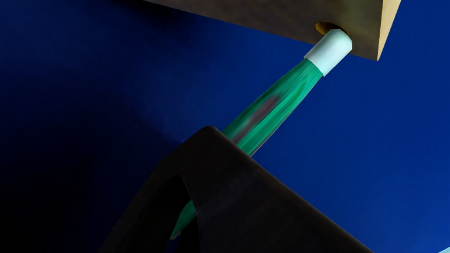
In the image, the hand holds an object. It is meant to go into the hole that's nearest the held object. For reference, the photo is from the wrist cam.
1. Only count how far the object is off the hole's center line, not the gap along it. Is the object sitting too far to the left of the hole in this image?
No
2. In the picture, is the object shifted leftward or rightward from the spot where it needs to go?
It's shifted rightward.
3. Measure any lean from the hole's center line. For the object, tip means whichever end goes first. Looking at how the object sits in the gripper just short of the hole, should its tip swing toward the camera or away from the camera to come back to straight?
Its tip should swing 10° away from the camera.
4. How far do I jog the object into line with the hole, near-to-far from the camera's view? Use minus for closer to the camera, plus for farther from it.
+4 mm
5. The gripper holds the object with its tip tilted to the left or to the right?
The tip is tilted to the right.
